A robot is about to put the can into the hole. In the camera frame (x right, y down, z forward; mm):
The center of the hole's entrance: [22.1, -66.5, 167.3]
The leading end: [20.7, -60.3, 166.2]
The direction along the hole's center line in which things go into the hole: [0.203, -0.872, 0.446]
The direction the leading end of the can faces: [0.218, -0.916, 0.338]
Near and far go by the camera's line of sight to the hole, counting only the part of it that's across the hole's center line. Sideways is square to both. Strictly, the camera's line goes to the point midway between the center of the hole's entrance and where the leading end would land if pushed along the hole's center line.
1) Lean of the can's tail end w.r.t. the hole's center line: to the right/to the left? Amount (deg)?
left, 1°
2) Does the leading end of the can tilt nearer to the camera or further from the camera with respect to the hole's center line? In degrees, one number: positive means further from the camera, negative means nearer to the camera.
-7
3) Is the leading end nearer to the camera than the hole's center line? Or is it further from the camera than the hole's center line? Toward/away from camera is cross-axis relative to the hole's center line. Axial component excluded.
further
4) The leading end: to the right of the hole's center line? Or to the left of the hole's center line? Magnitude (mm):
left, 0.1 mm
